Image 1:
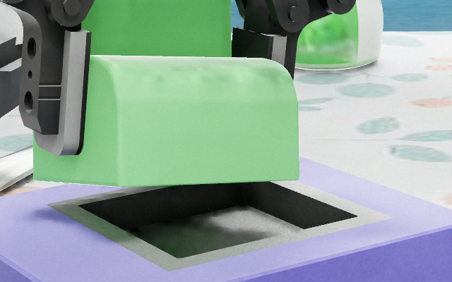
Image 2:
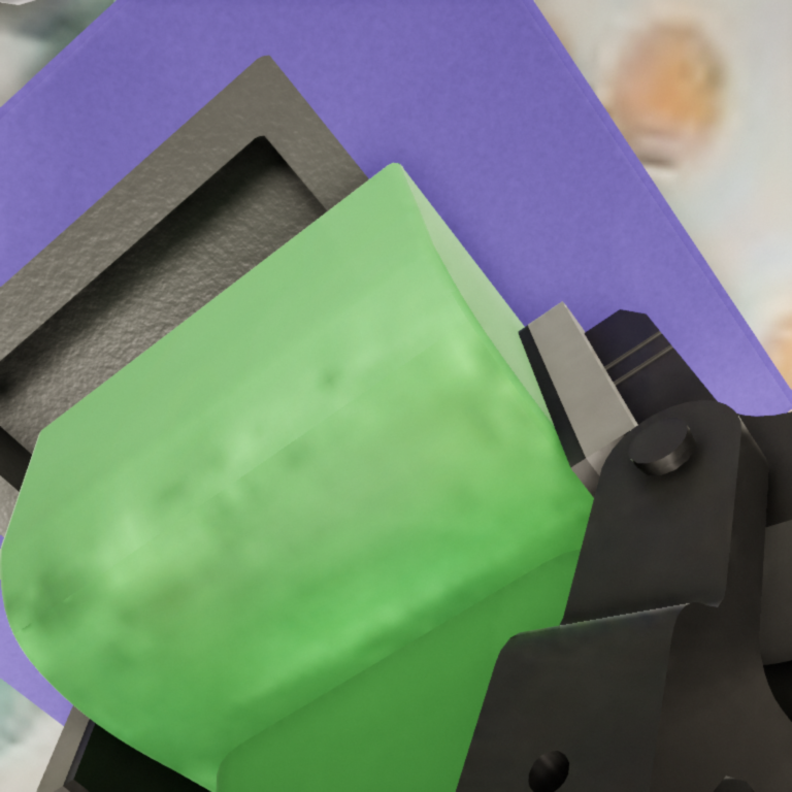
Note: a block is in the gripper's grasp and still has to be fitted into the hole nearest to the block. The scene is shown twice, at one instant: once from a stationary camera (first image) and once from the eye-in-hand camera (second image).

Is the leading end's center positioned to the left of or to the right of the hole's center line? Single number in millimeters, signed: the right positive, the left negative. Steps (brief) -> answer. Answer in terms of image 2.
Leading end at (350, 446), hole at (244, 433)
Gap along the axis ≈ 10.3 mm
Pushed straight in, it lands at (345, 420)
Its miss has a component of 101.1 px to the right
Scale that way ≈ 6.43 px/mm
Offset = 101.1 / 6.43 = 15.7 mm
=> 15.7

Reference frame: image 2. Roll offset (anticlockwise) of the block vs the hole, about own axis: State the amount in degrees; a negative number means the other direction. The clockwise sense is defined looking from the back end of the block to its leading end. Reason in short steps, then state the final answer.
Across its leading end, its midline runs from (193, 552) to (526, 327)
Matched to the hole, that would run from (195, 554) to (524, 325)
So it's rolled about 1° clockwise
=> -1

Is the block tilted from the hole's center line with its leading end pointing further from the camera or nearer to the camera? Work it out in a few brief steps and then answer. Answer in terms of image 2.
If it were straight, the block would be seen about 24° from end-on
It's seen about 38° from end-on
Its back end leans 38 - 24 = 14° further from the camera, so its leading end points nearer to the camera
=> Nearer

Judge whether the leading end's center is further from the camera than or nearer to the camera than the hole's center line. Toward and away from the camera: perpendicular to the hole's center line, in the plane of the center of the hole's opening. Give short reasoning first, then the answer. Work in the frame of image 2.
Image 2: leading end at (350, 446), hole at (244, 433)
Image 1: leading end at (163, 180), hole at (214, 210)
Let g be the gap along the axis, d the offset away from image 2's camera, and s the offset to the right in image 2
s ≈ 15.7 mm
In image 2 it looks 0.6 mm out along the axis: 0.39 g + 0.91 d - 0.13 s = 0.6
In image 1 it looks 10.0 mm out along the axis: 0.95 g + 0.3 d + 0.04 s = 10.0
Solving: g = 10.3 mm, d = -1.5 mm
=> Nearer
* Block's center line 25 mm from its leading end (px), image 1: (162, 100)
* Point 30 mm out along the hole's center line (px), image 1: (211, 117)
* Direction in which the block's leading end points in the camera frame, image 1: [0.01, 1.00, 0.01]
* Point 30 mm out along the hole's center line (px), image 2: (236, 527)
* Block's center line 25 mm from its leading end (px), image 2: (368, 569)
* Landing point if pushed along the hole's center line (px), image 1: (164, 211)
